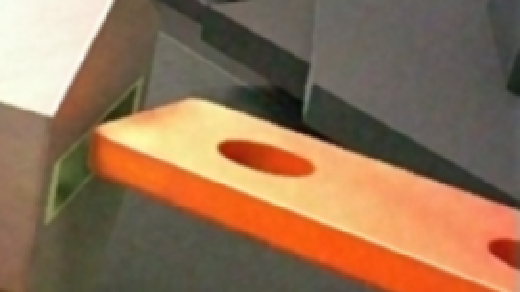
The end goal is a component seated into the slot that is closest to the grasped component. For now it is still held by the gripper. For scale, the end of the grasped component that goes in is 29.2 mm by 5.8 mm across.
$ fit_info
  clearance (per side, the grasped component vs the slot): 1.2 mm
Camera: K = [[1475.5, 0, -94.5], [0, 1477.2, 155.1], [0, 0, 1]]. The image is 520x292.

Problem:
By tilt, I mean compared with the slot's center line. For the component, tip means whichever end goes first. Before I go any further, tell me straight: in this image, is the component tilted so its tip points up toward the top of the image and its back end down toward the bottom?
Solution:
Yes
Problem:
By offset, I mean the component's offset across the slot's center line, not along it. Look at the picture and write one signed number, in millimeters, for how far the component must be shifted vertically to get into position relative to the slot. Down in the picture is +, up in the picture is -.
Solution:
+4 mm
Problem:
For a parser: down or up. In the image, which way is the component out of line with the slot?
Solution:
up
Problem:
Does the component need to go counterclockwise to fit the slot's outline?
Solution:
Yes
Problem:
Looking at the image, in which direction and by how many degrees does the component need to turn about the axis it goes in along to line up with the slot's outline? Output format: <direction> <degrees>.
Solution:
counterclockwise 7.0
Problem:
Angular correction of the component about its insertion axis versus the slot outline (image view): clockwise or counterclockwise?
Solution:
counterclockwise
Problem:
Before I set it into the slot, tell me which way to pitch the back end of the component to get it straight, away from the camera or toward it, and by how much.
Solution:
Away from the camera by 13.0°
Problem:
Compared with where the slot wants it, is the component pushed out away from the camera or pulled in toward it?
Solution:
Pulled in
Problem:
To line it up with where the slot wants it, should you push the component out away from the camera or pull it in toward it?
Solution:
Push out
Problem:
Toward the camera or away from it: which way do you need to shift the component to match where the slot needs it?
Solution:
Away
